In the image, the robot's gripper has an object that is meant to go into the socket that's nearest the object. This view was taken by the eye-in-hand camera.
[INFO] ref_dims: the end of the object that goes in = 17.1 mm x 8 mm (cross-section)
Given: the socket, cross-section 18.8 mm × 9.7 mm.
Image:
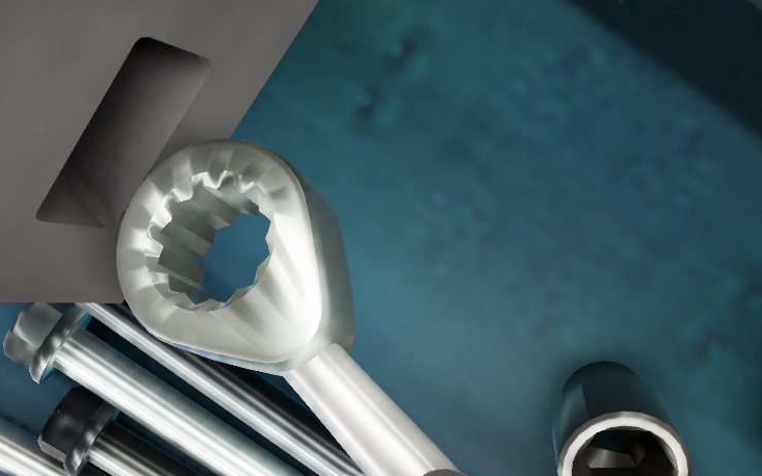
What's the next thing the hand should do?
Turn the object 16° counterclockwise, as seen from its rear end. Then guide it straight in.

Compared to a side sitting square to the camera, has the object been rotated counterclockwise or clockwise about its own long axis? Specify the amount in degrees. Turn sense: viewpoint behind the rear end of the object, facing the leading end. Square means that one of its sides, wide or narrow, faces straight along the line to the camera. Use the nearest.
Counterclockwise, 9°
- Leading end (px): [171, 188]
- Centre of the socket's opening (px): [125, 140]
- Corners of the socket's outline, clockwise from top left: [140, 33], [217, 61], [113, 228], [31, 220]
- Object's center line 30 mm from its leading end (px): [409, 447]
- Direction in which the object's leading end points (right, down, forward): [-0.63, -0.67, 0.39]
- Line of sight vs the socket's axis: 51°
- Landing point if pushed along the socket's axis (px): [126, 140]
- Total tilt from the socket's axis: 0°
